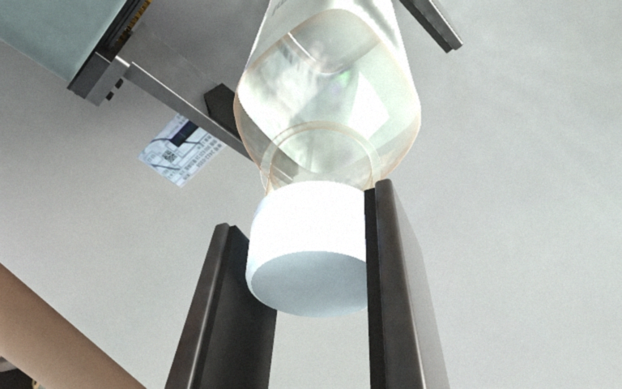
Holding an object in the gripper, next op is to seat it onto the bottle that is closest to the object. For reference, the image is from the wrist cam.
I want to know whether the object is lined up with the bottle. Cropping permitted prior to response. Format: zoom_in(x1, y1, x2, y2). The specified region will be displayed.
zoom_in(210, 120, 420, 330)
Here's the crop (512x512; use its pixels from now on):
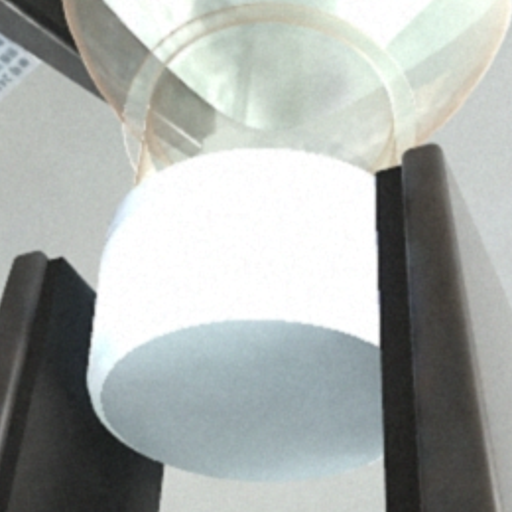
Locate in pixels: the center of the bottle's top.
(264, 234)
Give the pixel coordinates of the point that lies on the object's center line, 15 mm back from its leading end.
(261, 364)
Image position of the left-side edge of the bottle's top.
(127, 226)
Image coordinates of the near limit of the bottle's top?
(270, 124)
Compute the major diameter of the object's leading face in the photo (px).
317
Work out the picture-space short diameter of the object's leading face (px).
193
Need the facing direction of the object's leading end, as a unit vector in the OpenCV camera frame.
[0.03, -0.76, 0.65]
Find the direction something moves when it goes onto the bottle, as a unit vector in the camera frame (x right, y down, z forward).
[0.05, -0.64, 0.77]
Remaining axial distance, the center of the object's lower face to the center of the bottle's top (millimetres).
3.5 mm
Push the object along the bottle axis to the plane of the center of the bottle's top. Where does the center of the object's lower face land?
(265, 234)
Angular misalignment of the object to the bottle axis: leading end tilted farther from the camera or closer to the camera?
Closer
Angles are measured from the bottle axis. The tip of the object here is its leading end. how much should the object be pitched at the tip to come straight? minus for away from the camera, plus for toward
-9.9°
